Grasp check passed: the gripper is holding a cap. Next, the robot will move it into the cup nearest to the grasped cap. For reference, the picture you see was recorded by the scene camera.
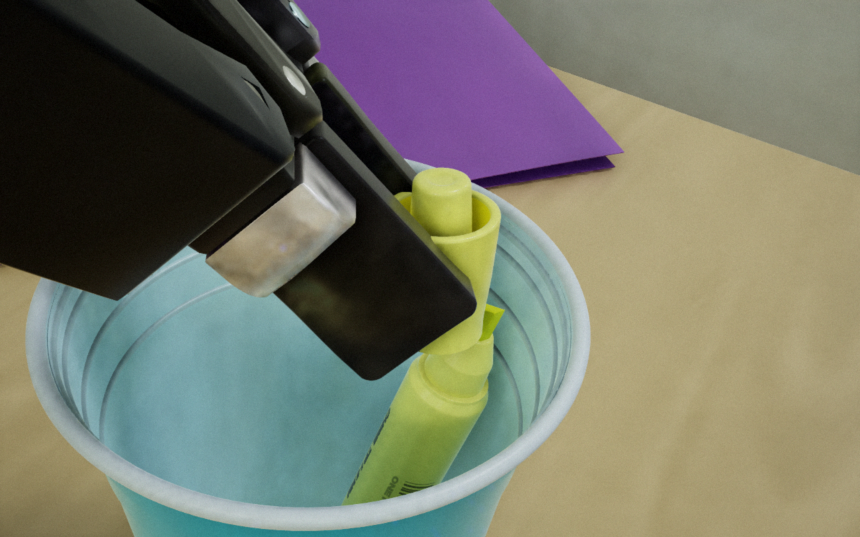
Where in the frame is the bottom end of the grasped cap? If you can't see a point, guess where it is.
[438, 328]
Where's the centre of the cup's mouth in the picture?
[317, 291]
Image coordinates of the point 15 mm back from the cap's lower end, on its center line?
[440, 251]
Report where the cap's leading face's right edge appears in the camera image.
[482, 328]
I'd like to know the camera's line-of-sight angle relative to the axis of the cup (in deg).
48.6
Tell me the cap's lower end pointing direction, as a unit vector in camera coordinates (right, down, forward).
[-0.02, 0.85, 0.52]
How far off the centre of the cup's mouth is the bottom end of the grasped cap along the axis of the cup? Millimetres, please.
2.4 mm
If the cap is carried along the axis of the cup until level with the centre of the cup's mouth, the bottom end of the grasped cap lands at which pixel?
[437, 338]
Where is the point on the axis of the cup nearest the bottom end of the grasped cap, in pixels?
[317, 281]
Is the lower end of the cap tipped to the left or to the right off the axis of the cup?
right
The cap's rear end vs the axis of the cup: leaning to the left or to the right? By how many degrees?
3.4 degrees left
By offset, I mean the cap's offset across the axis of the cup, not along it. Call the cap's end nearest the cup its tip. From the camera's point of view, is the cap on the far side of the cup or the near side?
The near side
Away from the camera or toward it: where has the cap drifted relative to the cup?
Toward it
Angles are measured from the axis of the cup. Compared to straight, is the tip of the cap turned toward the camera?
Yes
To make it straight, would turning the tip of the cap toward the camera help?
No
